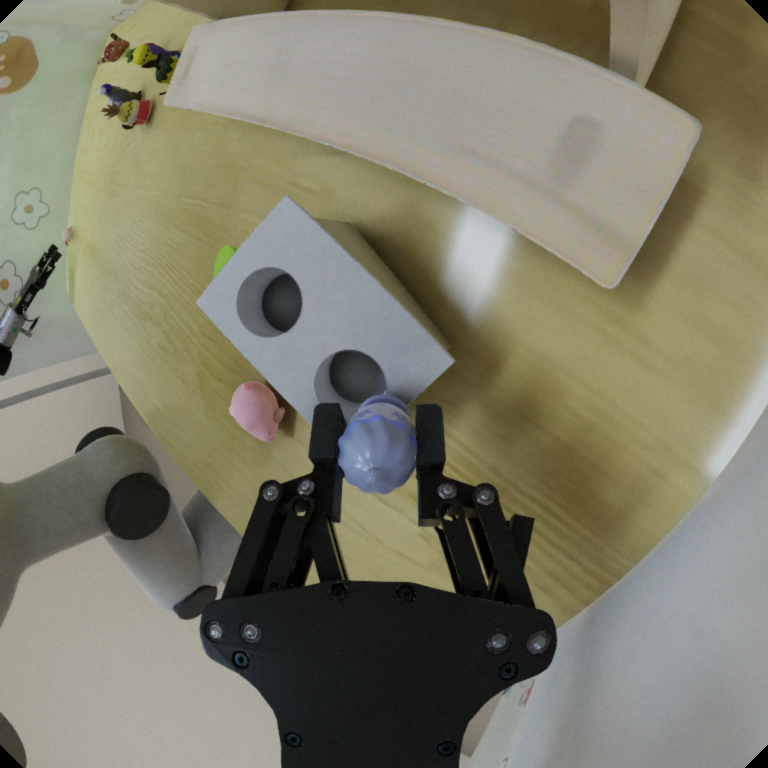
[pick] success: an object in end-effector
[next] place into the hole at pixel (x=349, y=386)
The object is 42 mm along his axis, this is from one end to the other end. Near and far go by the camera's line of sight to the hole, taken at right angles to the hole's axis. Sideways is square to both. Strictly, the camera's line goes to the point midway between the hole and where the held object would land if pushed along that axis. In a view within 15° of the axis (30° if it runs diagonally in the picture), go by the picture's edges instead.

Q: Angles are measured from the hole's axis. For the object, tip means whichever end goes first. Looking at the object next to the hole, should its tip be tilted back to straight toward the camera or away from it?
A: Its tip should be tilted back away from the camera.

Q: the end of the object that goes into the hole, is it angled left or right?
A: left

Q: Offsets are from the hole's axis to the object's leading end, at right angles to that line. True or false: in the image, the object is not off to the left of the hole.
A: True

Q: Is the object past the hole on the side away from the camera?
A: Yes

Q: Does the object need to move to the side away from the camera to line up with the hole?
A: No

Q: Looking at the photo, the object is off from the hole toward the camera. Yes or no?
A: No
